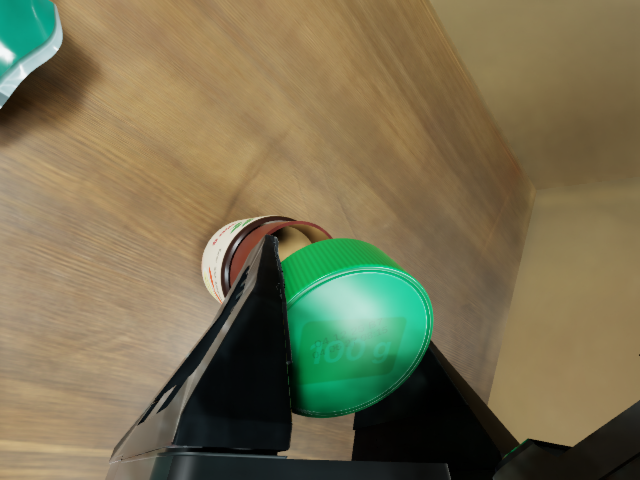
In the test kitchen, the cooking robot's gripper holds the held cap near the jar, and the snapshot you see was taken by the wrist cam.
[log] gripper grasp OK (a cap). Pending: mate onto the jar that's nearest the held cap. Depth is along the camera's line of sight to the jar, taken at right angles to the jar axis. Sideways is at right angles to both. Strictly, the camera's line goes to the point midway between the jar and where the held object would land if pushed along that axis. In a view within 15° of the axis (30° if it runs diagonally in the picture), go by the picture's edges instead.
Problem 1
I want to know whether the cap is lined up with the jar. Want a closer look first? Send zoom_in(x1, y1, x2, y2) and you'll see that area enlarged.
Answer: zoom_in(160, 180, 430, 450)
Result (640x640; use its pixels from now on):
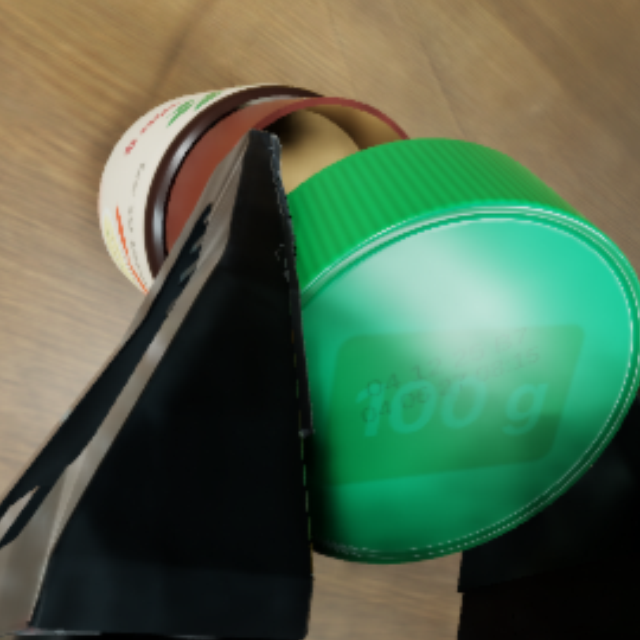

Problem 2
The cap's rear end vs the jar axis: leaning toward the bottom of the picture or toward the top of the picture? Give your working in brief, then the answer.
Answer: Leading end at [408, 309]
20 mm back along its center line: [449, 383]
If it were straight, that would be at [485, 339]
The difference has a component of 53.2 px toward the bottom of the picture
At about 6.56 px/mm, that's 53.2 / 6.56 = 8.1 mm
Its rear end leans asin(8.1 / 20) = 24° that way, so its leading end points toward the top of the picture
So: down

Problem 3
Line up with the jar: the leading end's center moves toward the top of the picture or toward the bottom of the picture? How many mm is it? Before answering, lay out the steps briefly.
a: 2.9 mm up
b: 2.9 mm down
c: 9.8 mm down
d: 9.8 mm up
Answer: Leading end at [408, 309], jar at [332, 232]
Gap along the axis ≈ 27.1 mm
Pushed straight on, it lands at [333, 280]
Its miss has a component of 45.4 px toward the bottom of the picture
Scale that way ≈ 4.65 px/mm
Offset = 45.4 / 4.65 = 9.8 mm
So: d

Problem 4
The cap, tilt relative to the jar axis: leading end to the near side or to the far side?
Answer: far side

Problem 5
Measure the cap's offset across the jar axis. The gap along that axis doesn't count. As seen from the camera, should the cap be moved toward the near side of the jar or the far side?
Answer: near

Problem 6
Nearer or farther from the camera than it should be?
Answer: farther

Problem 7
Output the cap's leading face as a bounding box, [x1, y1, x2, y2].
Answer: [221, 138, 571, 454]

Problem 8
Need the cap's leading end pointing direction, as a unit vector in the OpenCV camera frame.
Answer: [-0.28, -0.35, 0.90]

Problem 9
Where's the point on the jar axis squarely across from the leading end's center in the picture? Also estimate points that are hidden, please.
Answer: [407, 252]
